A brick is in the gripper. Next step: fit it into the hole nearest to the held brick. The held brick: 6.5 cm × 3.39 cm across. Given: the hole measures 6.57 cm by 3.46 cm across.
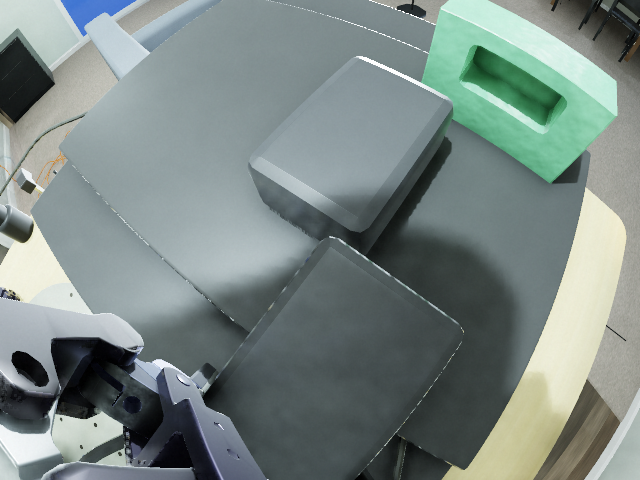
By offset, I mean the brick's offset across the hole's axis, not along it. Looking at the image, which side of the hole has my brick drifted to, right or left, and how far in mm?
Left, 3.1 mm
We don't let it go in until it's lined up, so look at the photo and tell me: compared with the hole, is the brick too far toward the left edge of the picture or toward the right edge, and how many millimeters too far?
Toward the left edge, 3.1 mm
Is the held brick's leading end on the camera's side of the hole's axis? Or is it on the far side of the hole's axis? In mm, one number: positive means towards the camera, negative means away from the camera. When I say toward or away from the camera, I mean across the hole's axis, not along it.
-7.1
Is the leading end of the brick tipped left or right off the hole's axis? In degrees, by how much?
right, 1°
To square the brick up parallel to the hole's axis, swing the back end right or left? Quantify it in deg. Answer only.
right, 1°
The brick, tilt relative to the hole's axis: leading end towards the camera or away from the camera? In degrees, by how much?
towards, 5°
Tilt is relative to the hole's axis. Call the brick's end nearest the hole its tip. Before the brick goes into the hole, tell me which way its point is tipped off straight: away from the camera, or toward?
Toward
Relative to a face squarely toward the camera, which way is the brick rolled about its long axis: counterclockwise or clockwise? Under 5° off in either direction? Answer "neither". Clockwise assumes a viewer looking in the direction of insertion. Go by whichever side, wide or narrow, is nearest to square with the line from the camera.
neither
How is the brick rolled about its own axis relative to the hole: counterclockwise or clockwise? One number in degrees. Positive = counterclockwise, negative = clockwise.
-1
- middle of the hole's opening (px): (511, 90)
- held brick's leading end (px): (394, 285)
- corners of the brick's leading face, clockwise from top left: (330, 230), (469, 328), (444, 328), (334, 249)
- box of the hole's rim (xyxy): [456, 41, 570, 136]
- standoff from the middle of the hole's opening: 138.2 mm
